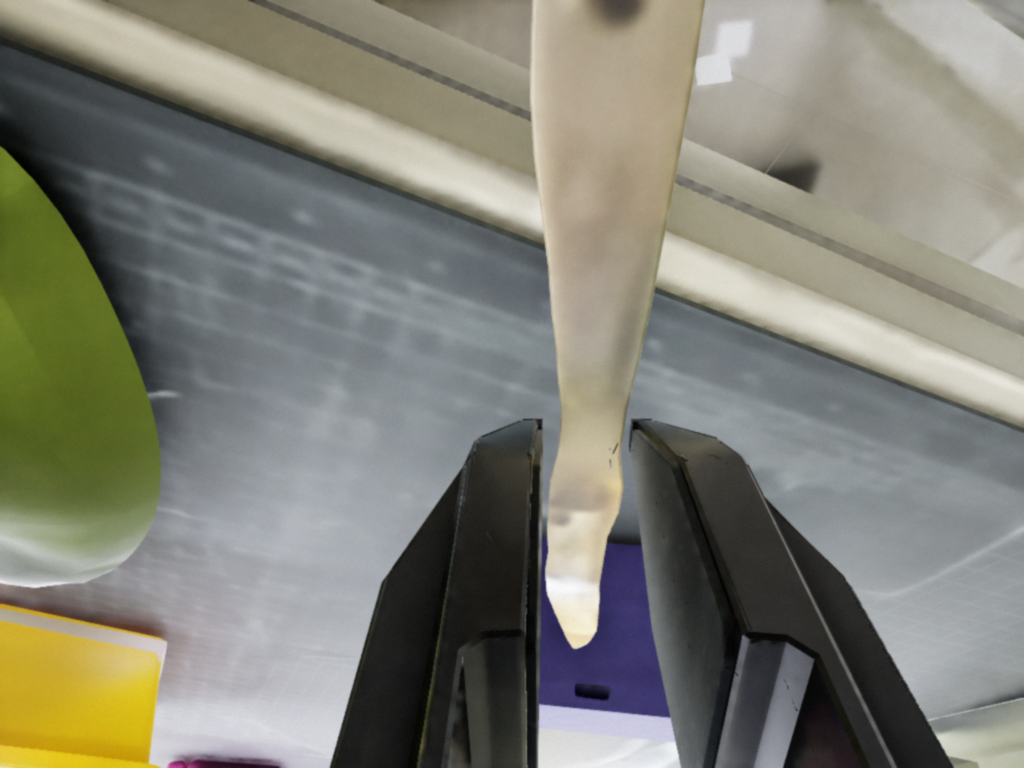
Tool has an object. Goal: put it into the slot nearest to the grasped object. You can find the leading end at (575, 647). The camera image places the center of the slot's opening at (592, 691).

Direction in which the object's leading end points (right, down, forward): [0.04, 0.67, 0.74]
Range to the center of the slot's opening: 19.6 cm
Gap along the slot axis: 19.9 mm
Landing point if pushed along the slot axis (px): (572, 674)
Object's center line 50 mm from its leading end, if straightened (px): (587, 555)
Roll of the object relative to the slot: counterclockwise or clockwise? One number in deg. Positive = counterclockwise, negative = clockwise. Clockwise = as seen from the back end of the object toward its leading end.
-3
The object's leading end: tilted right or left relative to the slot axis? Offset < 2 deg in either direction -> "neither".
neither
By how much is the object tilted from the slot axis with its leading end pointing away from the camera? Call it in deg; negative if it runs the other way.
-1
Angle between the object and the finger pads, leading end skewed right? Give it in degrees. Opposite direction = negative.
1
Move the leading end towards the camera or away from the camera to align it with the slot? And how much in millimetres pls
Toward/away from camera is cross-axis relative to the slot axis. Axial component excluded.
Towards, 3.2 mm
